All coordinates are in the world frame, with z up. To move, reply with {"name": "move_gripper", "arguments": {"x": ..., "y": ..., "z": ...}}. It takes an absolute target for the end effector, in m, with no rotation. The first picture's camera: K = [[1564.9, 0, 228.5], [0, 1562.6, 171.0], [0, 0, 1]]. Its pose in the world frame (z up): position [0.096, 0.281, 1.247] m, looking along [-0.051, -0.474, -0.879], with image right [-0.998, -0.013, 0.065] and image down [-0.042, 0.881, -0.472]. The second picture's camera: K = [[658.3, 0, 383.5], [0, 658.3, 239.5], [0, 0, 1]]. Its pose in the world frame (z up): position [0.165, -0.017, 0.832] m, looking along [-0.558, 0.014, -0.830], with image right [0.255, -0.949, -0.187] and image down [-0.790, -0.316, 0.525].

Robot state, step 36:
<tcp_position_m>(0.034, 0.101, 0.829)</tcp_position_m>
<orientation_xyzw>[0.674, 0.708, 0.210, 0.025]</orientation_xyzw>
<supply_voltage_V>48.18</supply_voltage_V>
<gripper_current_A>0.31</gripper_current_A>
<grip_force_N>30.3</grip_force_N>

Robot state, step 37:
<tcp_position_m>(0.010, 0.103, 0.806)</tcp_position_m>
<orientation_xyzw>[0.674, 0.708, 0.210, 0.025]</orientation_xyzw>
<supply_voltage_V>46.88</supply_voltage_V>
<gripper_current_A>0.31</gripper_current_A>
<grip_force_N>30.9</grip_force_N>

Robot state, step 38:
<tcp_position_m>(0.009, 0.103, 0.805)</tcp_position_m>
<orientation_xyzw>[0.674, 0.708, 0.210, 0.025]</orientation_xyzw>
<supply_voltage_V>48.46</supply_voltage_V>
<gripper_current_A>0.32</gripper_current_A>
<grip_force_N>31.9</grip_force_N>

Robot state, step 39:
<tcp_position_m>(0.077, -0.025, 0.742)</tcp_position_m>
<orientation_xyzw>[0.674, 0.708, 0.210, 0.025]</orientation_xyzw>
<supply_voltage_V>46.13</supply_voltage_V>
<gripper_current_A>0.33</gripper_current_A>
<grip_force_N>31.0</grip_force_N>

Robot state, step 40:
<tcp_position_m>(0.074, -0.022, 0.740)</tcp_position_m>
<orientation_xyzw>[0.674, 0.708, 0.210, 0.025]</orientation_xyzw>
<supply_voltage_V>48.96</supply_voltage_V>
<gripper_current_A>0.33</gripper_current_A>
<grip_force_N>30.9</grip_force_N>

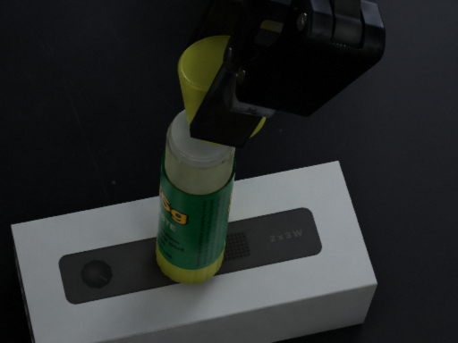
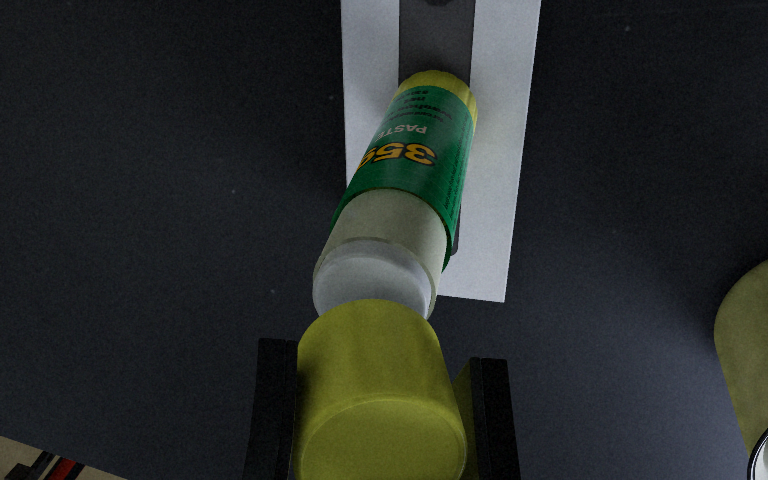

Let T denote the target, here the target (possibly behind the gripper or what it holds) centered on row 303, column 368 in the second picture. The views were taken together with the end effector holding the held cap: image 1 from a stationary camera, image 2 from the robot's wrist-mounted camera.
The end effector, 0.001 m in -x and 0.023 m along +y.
{"name": "move_gripper", "arguments": {"x": 0.073, "y": 0.001, "z": 0.740}}
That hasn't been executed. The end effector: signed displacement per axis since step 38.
(0.065, -0.125, -0.065)
